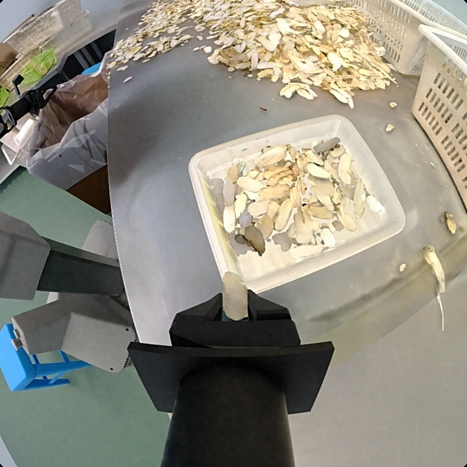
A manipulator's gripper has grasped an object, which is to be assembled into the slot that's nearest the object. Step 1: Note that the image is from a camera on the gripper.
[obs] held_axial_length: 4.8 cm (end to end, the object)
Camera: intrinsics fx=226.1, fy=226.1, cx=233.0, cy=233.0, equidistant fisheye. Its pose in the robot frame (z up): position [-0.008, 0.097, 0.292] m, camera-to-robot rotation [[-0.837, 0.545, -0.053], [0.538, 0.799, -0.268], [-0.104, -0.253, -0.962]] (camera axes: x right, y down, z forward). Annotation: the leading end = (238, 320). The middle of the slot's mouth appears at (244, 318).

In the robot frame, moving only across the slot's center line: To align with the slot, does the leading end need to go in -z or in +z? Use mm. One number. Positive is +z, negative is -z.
-2.5

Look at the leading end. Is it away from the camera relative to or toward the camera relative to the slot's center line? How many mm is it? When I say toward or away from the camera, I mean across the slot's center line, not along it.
toward, 2.4 mm

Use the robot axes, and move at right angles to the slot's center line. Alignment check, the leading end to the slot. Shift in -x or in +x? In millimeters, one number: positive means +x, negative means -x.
-5.3

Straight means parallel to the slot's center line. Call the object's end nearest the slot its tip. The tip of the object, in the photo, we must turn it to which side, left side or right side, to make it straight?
right

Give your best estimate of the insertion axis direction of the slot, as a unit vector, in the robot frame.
[0.37, 0.79, -0.49]

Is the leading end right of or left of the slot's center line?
left

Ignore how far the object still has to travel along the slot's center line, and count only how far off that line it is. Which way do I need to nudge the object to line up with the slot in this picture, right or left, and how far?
Right, 5.4 mm

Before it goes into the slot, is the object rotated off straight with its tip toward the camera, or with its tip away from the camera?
It's rotated with its tip toward the camera.

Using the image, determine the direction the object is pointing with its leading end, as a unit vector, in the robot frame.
[0.41, 0.85, -0.34]
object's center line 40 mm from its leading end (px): (232, 279)
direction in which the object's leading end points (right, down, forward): [0.14, 0.99, 0.08]
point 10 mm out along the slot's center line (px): (242, 309)
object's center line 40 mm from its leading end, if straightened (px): (231, 282)
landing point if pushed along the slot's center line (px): (238, 320)
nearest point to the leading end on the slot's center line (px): (243, 317)
